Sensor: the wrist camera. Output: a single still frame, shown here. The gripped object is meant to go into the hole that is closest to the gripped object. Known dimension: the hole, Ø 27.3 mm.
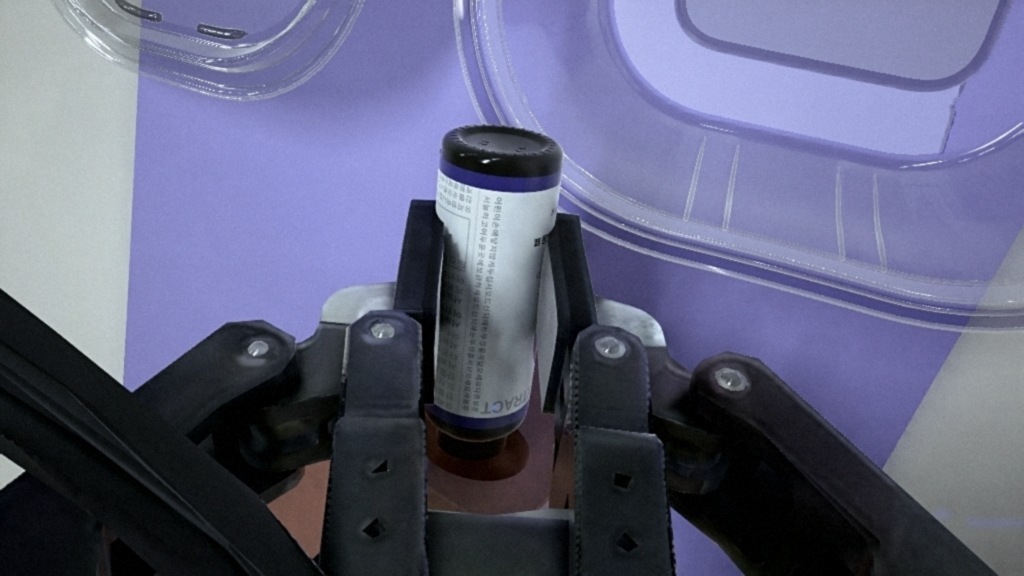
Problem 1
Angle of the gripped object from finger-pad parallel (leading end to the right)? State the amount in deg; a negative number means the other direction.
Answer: -1
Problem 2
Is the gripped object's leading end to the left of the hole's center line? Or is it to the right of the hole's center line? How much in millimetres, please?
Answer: 0.5 mm left
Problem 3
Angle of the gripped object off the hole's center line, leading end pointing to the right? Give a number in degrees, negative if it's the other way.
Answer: 8
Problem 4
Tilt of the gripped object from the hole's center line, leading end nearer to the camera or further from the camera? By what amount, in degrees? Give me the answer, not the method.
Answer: 1 degree further
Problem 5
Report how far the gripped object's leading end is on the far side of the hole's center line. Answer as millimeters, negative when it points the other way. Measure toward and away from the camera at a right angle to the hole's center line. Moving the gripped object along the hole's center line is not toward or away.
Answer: -2.5
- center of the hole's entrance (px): [472, 440]
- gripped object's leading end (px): [471, 438]
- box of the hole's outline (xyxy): [414, 405, 529, 480]
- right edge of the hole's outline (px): [529, 457]
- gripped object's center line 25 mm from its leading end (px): [481, 343]
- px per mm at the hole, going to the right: 4.3
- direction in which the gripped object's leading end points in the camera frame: [-0.11, 0.89, 0.43]
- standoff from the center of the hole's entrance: 2.4 mm
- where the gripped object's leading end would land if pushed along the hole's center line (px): [468, 446]
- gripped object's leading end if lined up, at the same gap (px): [474, 432]
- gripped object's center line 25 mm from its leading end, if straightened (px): [498, 346]
